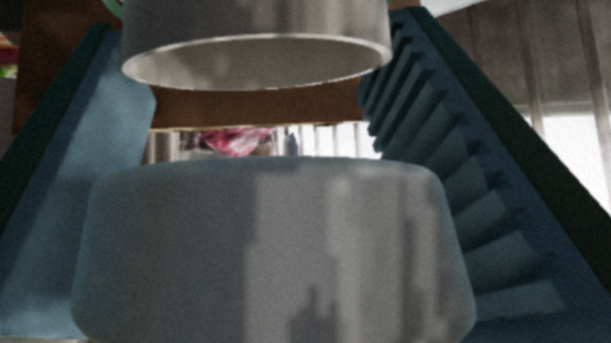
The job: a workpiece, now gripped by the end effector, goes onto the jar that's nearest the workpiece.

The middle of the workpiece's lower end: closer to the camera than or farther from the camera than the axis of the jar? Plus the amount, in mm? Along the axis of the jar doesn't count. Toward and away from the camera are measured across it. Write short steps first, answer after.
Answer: Leading end at [259, 182], jar at [254, 74]
Gap along the axis ≈ 18.5 mm
Pushed straight on, it lands at [255, 74]
Its miss has a component of 0.3 px farther from the camera
Scale that way ≈ 1.05 px/mm
Offset = 0.3 / 1.05 = 0.3 mm
Final answer: Farther, 0.3 mm

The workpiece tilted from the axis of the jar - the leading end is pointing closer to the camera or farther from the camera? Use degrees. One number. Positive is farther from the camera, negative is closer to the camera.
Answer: 16

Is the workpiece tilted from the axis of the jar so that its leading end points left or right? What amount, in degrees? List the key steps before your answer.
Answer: Leading end at [259, 182]
10 mm back along its center line: [262, 249]
If it were straight, that would be at [262, 245]
The difference has a component of 0.4 px left
At about 6.29 px/mm, that's 0.4 / 6.29 = 0.1 mm
Its tail end leans asin(0.1 / 10) = 1° that way, so its leading end points right
Final answer: Right, 1 degree

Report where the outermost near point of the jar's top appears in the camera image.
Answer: [252, 33]

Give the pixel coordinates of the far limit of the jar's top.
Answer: [255, 90]
